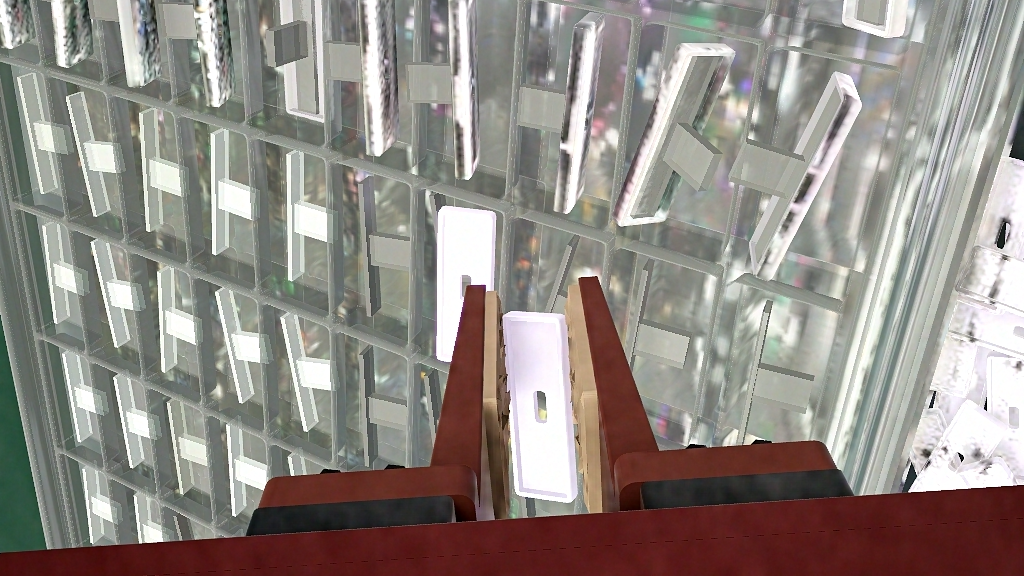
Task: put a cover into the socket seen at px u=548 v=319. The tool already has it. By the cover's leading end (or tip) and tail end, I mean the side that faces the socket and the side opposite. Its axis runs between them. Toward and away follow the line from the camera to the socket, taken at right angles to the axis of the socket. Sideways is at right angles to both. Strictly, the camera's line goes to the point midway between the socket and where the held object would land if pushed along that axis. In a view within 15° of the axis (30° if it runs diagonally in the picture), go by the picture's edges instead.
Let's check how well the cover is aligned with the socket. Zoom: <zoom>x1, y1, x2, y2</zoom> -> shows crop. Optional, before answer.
<zoom>390, 100, 830, 540</zoom>
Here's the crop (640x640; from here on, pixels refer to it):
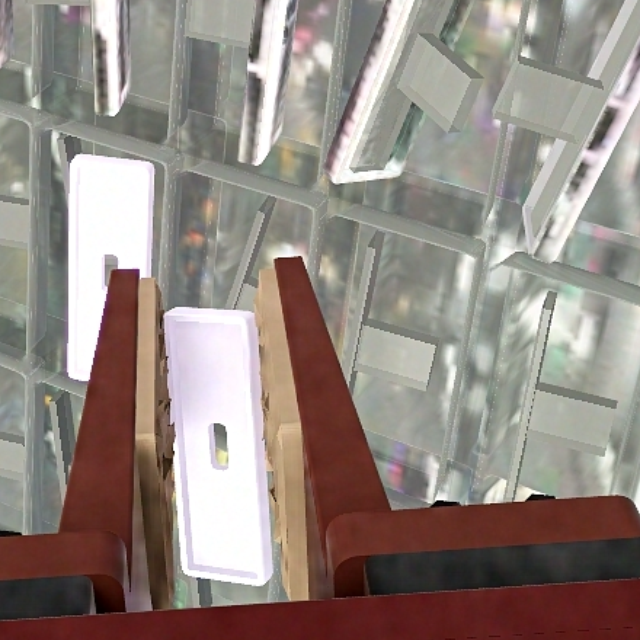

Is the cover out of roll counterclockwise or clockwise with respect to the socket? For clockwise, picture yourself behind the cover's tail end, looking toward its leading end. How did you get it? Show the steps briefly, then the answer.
Across its leading end, its midline runs from [214, 307] to [232, 571]
Matched to the socket, that would run from [246, 313] to [202, 563]
So it's rolled about 14° counterclockwise
Answer: Counterclockwise

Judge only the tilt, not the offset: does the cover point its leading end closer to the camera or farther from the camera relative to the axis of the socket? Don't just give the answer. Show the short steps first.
Leading end at [223, 442]
10 mm back along its center line: [189, 470]
If it were straight, that would be at [185, 481]
The difference has a component of 9.8 px closer to the camera
At about 5.86 px/mm, that's 9.8 / 5.86 = 1.7 mm
Its tail end leans asin(1.7 / 10) = 10° that way, so its leading end points farther from the camera
Answer: Farther

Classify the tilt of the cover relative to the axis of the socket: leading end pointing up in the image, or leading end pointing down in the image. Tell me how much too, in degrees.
Down, 4 degrees

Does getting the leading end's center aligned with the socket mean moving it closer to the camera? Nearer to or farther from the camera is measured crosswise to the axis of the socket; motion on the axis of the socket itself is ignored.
No

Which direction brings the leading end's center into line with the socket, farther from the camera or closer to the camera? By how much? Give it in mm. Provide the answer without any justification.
Farther, 3.2 mm

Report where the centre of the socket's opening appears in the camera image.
[230, 318]

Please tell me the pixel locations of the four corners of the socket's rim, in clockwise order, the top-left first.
[175, 167], [313, 209], [283, 462], [158, 414]

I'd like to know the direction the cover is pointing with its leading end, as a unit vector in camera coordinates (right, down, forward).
[0.44, -0.24, 0.86]

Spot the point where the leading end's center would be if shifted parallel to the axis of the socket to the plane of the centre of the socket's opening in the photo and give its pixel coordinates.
[299, 366]
